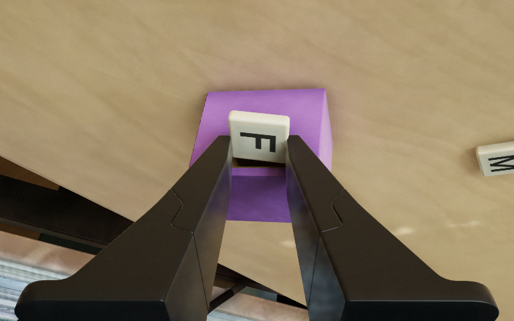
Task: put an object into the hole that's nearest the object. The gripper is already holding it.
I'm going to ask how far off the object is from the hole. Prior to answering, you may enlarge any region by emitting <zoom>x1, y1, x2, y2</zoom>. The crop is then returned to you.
<zoom>210, 70, 320, 180</zoom>
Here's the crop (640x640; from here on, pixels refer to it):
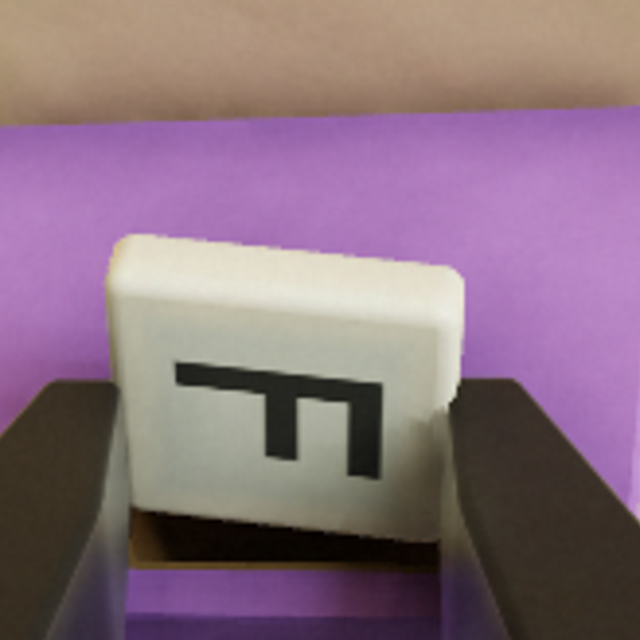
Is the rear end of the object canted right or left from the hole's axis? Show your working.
Leading end at (286, 505)
10 mm back along its center line: (285, 384)
If it were straight, that would be at (248, 404)
The difference has a component of 41.5 px right
At about 18.51 px/mm, that's 41.5 / 18.51 = 2.2 mm
Its rear end leans asin(2.2 / 10) = 13° that way, so its leading end points left
So: right
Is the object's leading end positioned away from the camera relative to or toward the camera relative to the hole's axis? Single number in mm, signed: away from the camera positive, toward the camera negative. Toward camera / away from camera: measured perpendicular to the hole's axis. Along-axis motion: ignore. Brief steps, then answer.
Leading end at (286, 505), hole at (293, 527)
Gap along the axis ≈ 2.9 mm
Pushed straight in, it lands at (296, 532)
Its miss has a component of 6.4 px toward the camera
Scale that way ≈ 14.18 px/mm
Offset = 6.4 / 14.18 = 0.5 mm
So: -0.5
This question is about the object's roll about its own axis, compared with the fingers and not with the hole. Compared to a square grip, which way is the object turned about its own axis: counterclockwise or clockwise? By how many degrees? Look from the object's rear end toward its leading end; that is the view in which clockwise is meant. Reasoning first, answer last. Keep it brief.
Across its leading end, its midline runs from (125, 487) to (449, 524)
Square in the fingers, that would run from (122, 505) to (450, 505)
So it's rolled about 9° clockwise
So: clockwise, 9°
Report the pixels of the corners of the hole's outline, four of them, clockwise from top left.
(140, 491), (462, 492), (453, 564), (126, 561)
